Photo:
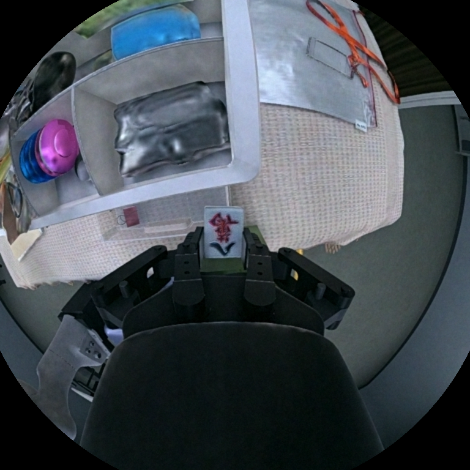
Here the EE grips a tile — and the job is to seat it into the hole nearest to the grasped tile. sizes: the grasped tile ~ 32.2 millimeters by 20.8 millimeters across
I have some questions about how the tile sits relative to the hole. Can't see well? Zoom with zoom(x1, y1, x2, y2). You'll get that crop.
zoom(170, 200, 290, 320)
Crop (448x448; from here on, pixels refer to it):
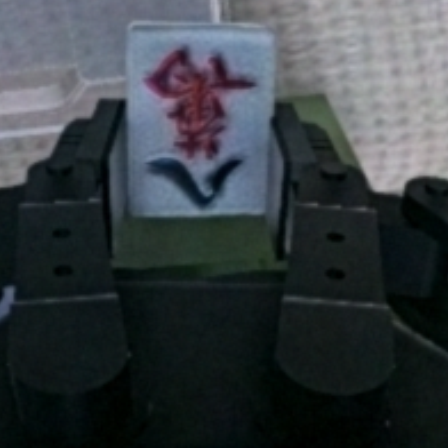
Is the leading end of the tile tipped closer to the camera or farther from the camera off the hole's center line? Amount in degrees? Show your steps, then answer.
If it were straight, the tile would be seen about 61° from end-on
It's seen about 73° from end-on
Its tail end leans 73 - 61 = 12° farther from the camera, so its leading end points closer to the camera
Final answer: 12 deg closer
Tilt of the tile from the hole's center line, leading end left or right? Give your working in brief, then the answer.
Leading end at (194, 204)
30 mm back along its center line: (197, 77)
If it were straight, that would be at (180, 84)
The difference has a component of 17.6 px right
At about 4.47 px/mm, that's 17.6 / 4.47 = 3.9 mm
Its tail end leans asin(3.9 / 30) = 7° that way, so its leading end points left
Final answer: Left
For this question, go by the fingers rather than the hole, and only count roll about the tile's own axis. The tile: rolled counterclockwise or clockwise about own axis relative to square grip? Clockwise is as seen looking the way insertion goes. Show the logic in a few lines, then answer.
Across its leading end, its midline runs from (127, 205) to (261, 203)
Square in the fingers, that would run from (127, 202) to (262, 205)
So it's rolled about 6° counterclockwise
Final answer: Counterclockwise
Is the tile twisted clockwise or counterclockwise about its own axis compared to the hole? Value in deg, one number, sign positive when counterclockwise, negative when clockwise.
7
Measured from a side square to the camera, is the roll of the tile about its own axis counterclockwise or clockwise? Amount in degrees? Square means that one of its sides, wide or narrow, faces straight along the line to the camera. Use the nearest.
7 deg counterclockwise
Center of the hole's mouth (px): (204, 286)
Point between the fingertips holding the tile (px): (195, 148)
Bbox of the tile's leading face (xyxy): [126, 191, 270, 218]
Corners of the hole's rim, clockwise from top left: (143, 268), (265, 257), (273, 306), (137, 317)
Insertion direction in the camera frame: [0.07, 0.92, 0.39]
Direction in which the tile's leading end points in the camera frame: [-0.03, 0.98, 0.19]
